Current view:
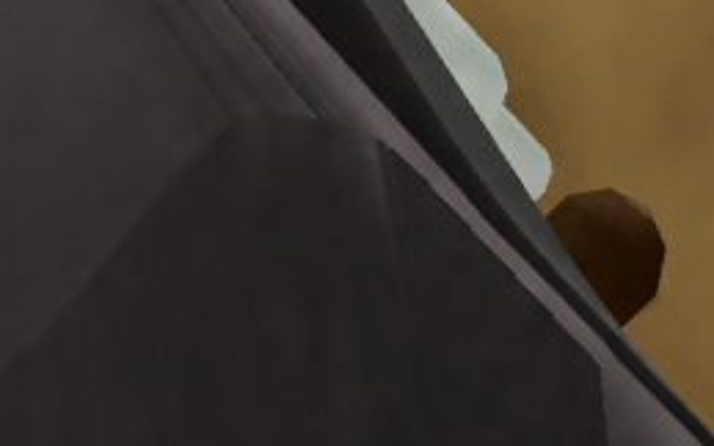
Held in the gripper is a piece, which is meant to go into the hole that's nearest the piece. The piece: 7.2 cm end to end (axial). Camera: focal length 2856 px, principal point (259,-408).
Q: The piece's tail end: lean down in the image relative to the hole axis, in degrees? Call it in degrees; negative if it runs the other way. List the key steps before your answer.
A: Leading end at (525,182)
10 mm back along its center line: (410,63)
If it were straight, that would be at (432,111)
The difference has a component of 55.3 px up in the image
At about 22.4 px/mm, that's 55.3 / 22.4 = 2.5 mm
Its tail end leans asin(2.5 / 10) = 14° that way, so its leading end points down in the image
So: -14

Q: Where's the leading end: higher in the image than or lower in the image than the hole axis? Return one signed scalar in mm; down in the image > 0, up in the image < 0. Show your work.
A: Leading end at (525,182), hole at (594,260)
Gap along the axis ≈ 6.7 mm
Pushed straight in, it lands at (582,226)
Its miss has a component of 36.1 px up in the image
Scale that way ≈ 21.15 px/mm
Offset = 36.1 / 21.15 = 1.7 mm
So: -1.7
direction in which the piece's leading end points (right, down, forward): [0.54, 0.63, 0.56]
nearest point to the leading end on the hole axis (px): (538,218)
